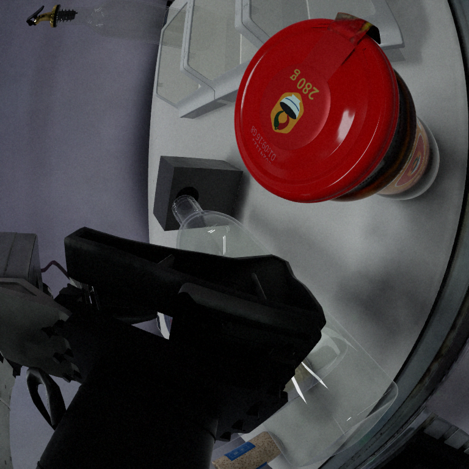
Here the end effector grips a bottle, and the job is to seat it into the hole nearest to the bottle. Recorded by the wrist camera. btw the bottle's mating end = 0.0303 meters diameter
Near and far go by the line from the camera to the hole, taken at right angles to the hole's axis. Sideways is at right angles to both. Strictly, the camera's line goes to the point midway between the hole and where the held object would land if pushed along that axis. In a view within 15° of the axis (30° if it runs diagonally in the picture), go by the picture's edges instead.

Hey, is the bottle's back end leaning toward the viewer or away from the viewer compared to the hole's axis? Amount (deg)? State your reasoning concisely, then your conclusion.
If it were straight, the bottle would be seen about 36° from end-on
It's seen about 30° from end-on
Its back end leans 36 - 30 = 6° toward the viewer, so its leading end points away from the viewer
Answer: 6° toward
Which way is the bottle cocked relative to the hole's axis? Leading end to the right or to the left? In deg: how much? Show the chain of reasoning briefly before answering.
Leading end at (183, 206)
50 mm back along its center line: (198, 227)
If it were straight, that would be at (203, 227)
The difference has a component of 3.6 px to the left
At about 1.0 px/mm, that's 3.6 / 1.0 = 3.6 mm
Its back end leans asin(3.6 / 50) = 4° that way, so its leading end points to the right
Answer: 4° right
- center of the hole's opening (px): (187, 198)
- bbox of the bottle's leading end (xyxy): [171, 194, 195, 217]
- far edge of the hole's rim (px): (194, 205)
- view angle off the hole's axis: 35°
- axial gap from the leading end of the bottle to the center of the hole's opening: 10.9 mm
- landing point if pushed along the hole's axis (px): (180, 202)
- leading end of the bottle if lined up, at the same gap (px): (191, 202)
